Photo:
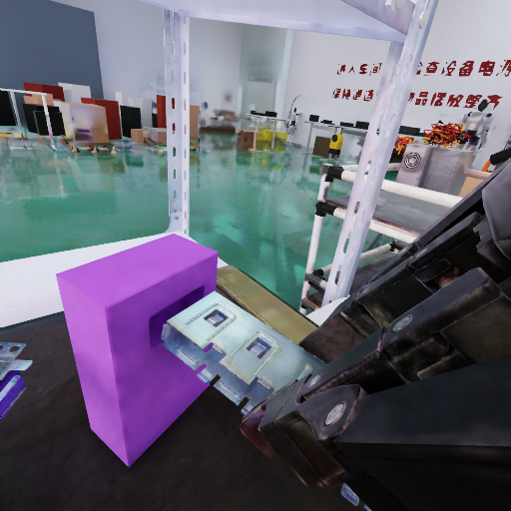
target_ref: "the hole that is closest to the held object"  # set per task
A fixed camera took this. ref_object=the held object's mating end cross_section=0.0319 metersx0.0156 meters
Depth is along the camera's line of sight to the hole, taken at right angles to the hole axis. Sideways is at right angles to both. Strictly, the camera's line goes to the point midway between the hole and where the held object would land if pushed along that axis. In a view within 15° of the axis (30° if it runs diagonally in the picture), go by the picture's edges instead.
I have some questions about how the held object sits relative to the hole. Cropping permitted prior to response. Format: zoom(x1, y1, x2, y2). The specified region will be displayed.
zoom(100, 230, 300, 430)
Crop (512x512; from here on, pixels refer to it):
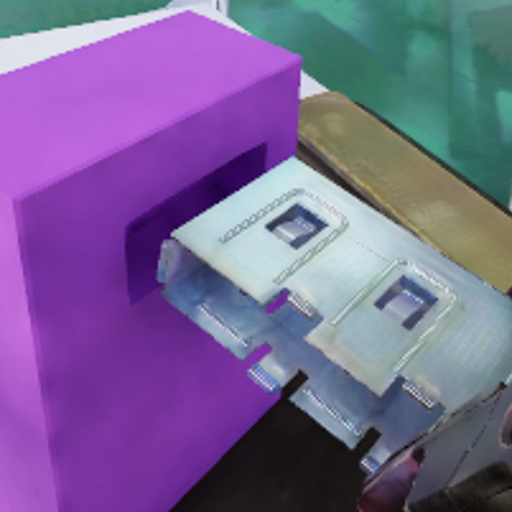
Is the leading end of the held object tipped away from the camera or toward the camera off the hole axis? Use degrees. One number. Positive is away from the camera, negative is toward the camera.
-8.1
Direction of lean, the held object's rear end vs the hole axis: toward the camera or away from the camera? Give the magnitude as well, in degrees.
away, 8.1°
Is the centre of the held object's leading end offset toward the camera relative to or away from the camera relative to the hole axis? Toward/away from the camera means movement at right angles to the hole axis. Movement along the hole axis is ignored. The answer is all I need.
toward
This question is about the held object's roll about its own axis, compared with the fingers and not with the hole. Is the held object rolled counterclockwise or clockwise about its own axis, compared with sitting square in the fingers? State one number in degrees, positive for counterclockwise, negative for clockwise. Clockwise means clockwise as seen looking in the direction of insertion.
-3.0
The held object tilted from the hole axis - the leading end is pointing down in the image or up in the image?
up
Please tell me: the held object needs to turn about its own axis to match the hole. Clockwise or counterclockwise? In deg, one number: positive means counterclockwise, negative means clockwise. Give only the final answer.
1.2
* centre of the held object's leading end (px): (224, 216)
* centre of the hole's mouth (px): (202, 217)
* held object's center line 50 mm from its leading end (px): (450, 391)
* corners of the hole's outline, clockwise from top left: (123, 223), (266, 138), (263, 213), (128, 308)
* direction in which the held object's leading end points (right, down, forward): [-0.80, -0.49, 0.35]
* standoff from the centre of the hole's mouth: 6.0 mm
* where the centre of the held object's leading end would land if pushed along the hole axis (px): (201, 203)
